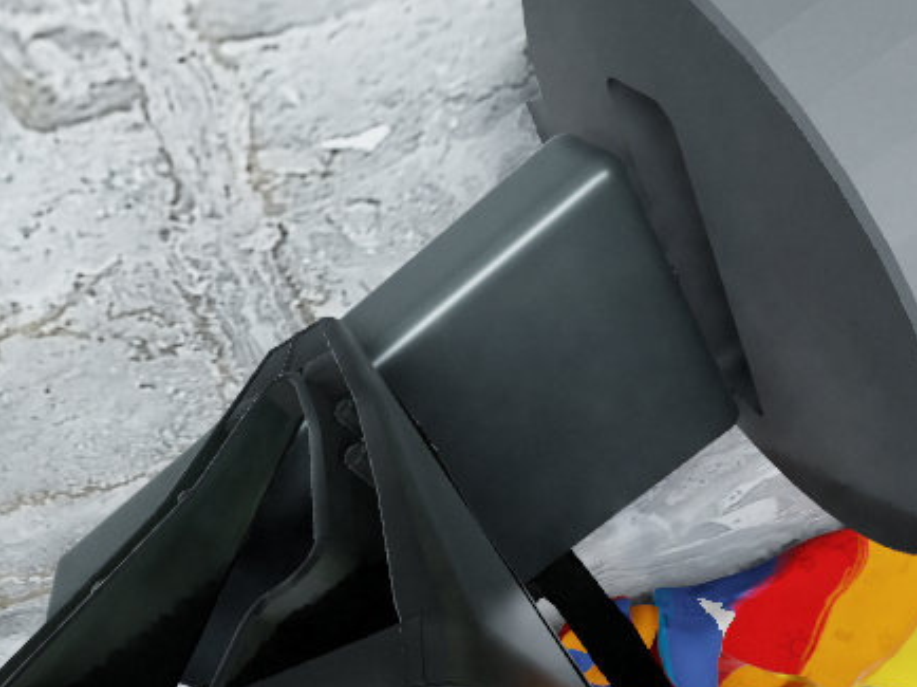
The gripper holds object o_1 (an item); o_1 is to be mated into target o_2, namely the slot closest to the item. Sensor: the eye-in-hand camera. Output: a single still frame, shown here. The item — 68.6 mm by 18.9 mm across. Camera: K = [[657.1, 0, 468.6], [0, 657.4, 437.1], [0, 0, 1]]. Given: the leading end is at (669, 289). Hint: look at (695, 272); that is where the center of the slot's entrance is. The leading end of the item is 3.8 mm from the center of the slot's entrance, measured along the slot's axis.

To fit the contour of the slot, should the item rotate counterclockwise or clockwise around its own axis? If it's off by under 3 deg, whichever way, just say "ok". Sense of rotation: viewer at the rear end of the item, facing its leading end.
ok

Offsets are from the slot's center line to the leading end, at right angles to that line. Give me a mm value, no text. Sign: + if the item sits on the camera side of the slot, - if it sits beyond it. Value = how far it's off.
-5.9

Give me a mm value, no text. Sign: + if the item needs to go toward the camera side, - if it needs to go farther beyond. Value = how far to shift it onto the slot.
5.9

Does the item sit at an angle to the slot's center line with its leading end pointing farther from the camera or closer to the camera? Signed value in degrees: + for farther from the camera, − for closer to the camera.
1.5

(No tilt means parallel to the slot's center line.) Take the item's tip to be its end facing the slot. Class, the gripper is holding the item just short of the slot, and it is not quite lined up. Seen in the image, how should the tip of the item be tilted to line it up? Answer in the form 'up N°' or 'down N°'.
down 5.4°

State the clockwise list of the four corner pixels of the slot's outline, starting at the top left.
(600, 71), (667, 106), (766, 423), (711, 368)

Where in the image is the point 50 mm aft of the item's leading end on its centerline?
(456, 458)

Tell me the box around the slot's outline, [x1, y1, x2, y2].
[600, 71, 766, 423]

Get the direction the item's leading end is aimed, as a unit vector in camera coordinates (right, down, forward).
[0.78, -0.62, -0.12]

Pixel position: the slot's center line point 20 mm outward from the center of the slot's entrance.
(596, 337)

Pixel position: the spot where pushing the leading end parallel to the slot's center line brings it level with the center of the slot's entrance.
(688, 277)

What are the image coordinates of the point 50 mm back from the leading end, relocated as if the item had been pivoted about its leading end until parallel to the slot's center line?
(443, 437)
